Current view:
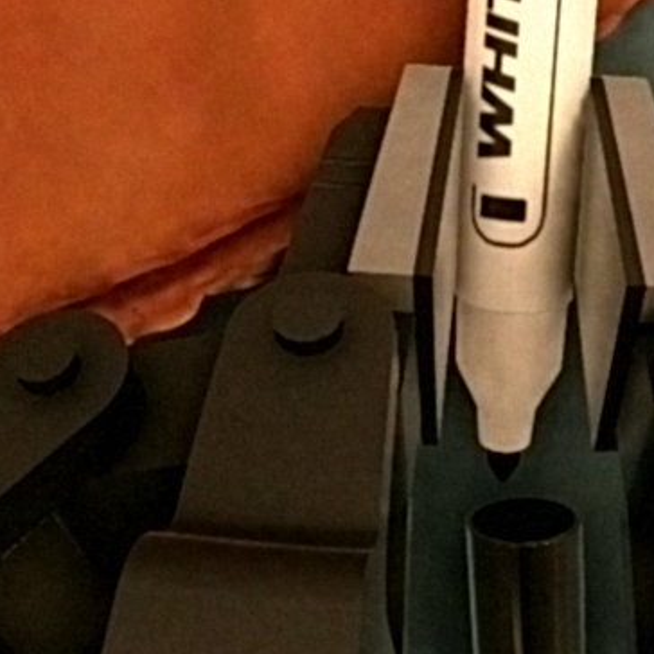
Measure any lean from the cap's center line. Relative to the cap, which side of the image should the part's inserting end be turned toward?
Right

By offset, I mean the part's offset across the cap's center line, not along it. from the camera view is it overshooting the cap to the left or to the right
to the left

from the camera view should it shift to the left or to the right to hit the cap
to the right

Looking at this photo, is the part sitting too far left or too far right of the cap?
It's sitting too far left.

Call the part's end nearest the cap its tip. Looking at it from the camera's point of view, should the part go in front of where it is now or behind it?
front

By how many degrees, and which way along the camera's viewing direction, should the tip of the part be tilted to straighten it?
10° toward the camera
